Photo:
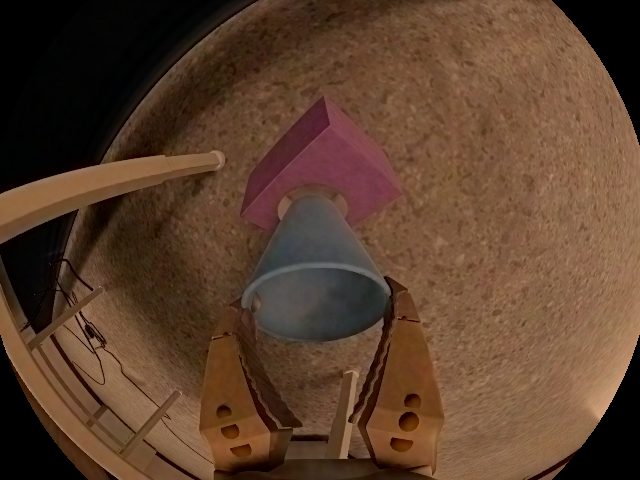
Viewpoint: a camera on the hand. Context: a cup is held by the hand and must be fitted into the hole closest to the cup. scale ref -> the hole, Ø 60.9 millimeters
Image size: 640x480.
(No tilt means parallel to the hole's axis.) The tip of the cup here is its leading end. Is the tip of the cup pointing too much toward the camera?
No
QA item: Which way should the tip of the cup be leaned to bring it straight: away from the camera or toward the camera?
The tip should be leaned 12° toward the camera.
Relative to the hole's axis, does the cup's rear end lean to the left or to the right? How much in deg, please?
0°
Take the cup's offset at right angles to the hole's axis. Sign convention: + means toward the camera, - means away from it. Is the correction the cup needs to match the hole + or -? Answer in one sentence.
The correction is -.
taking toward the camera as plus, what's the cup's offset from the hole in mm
+5 mm
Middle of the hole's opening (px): (312, 212)
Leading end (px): (311, 214)
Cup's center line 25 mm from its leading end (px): (312, 234)
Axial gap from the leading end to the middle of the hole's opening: 7 mm
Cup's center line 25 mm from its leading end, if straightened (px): (313, 239)
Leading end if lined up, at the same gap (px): (313, 218)
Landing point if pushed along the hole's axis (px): (311, 208)
